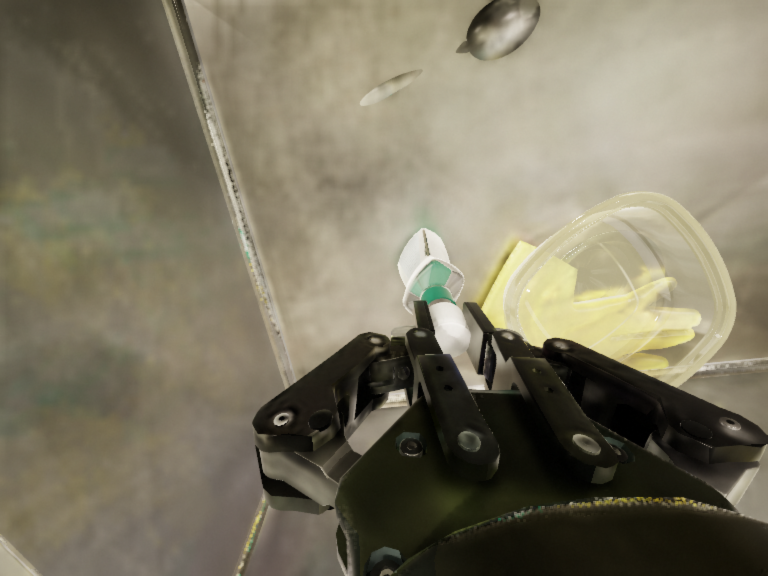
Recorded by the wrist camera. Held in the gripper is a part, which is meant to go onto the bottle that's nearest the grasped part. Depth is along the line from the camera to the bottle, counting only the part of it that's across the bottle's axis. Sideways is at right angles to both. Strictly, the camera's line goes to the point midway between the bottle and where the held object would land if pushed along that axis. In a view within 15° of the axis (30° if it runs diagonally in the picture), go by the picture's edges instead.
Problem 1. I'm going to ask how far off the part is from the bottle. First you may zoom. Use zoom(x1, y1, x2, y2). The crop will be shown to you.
zoom(400, 270, 500, 370)
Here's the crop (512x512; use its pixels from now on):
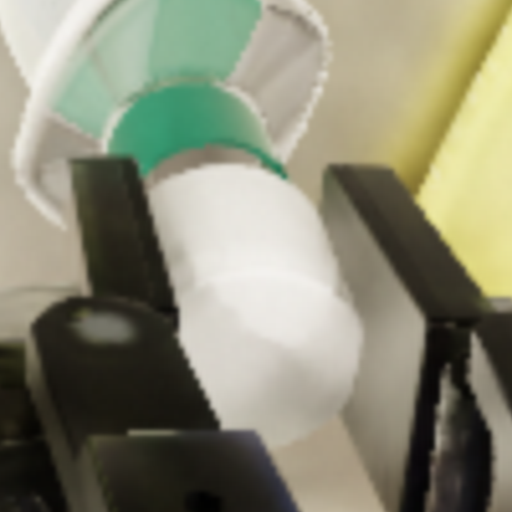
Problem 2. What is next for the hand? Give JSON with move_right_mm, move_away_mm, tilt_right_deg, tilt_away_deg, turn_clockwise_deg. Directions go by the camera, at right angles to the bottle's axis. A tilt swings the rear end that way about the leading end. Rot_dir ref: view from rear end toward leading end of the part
{"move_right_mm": 0.5, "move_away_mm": 2.3, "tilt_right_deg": 2, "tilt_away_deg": -6, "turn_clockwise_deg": 0}
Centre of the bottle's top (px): [208, 218]
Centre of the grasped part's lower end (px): [216, 255]
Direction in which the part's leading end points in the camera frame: [0.00, -0.49, 0.87]
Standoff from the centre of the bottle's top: 12 mm
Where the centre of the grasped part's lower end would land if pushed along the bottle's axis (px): [198, 203]
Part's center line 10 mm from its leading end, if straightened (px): [233, 303]
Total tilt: 6 deg
